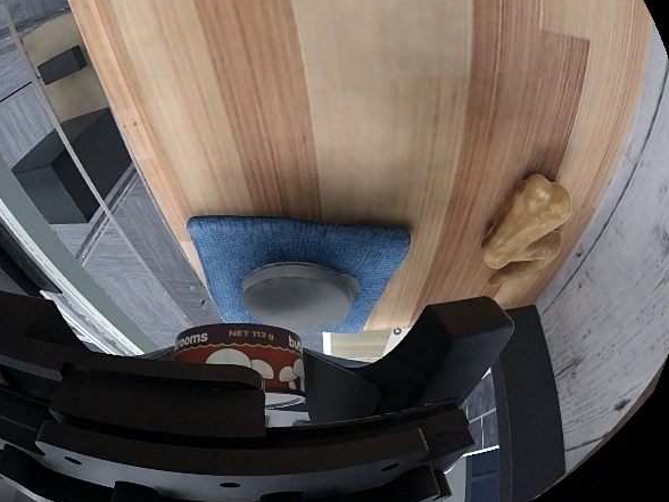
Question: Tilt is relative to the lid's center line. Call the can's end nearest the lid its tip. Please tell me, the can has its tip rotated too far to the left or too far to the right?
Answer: Too far to the left.
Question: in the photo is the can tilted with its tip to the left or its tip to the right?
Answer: left
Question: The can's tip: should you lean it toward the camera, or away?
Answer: away
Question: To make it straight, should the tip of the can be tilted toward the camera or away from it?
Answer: The tip should be tilted 3.0° away from the camera.
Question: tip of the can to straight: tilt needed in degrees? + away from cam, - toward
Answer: +3.0°
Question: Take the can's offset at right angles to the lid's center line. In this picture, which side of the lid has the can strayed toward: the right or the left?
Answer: It has strayed toward the left.
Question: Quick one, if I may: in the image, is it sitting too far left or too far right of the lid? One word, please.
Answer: left
